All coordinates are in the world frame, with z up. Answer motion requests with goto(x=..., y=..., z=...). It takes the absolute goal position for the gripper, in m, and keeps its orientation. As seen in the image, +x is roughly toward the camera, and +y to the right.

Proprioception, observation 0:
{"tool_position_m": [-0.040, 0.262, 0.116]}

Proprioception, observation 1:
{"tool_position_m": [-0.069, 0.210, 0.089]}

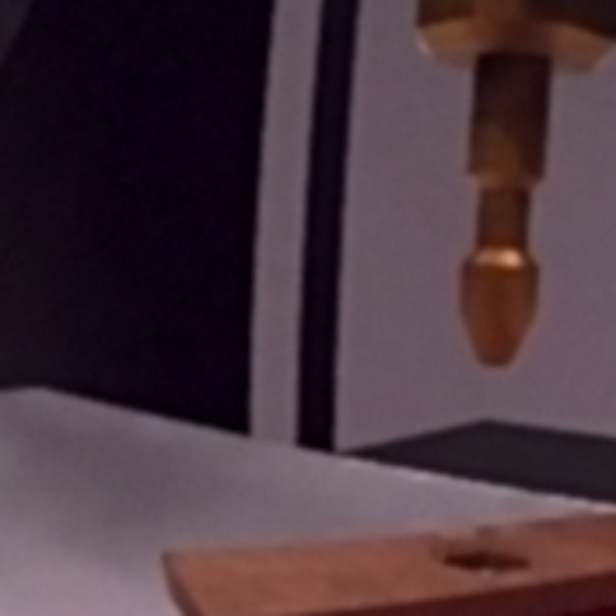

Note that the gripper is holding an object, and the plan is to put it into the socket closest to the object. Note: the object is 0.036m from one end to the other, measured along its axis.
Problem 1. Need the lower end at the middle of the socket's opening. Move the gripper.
goto(x=-0.069, y=0.210, z=0.074)
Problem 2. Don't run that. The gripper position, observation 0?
[-0.040, 0.262, 0.116]
